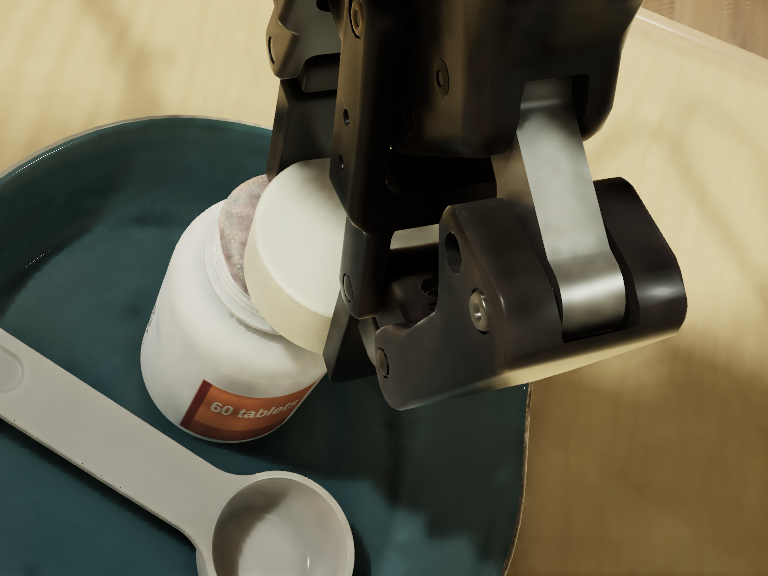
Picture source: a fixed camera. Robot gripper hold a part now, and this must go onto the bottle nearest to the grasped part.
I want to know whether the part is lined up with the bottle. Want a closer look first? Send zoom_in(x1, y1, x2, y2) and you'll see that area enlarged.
zoom_in(90, 80, 520, 510)
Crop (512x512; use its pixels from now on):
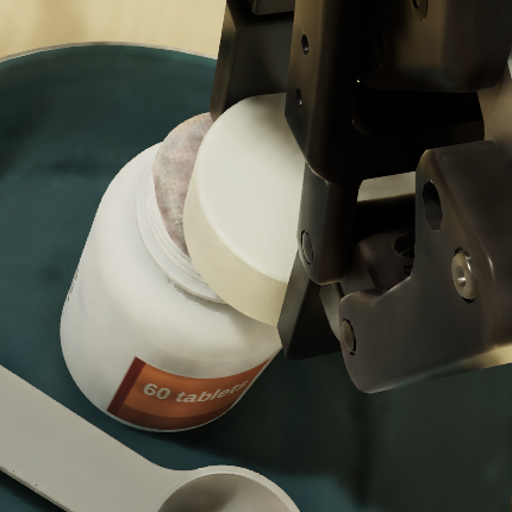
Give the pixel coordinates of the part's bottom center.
(296, 229)
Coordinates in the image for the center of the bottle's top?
(246, 190)
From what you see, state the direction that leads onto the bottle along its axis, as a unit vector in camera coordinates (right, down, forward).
[-0.31, 0.40, 0.86]
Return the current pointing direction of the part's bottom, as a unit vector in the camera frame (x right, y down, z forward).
[-0.23, 0.50, 0.84]
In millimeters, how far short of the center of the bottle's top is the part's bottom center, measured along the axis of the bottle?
4 mm
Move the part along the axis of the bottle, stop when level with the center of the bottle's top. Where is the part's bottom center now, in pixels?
(291, 237)
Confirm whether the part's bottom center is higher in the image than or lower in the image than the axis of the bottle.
Lower
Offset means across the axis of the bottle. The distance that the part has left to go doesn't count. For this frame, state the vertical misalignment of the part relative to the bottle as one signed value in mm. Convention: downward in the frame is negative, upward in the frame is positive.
-9 mm
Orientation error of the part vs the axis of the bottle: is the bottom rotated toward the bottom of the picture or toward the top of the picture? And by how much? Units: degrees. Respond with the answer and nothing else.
Down, 6°
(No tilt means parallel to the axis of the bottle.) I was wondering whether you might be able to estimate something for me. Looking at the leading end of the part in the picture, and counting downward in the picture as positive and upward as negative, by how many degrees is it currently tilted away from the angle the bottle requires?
+6°
